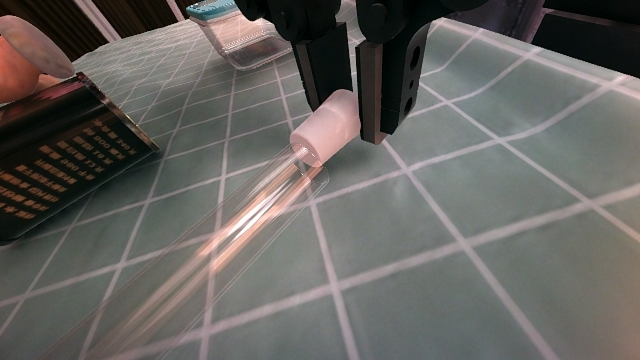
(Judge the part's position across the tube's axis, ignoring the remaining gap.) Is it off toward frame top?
Yes
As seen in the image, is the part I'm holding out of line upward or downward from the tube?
upward
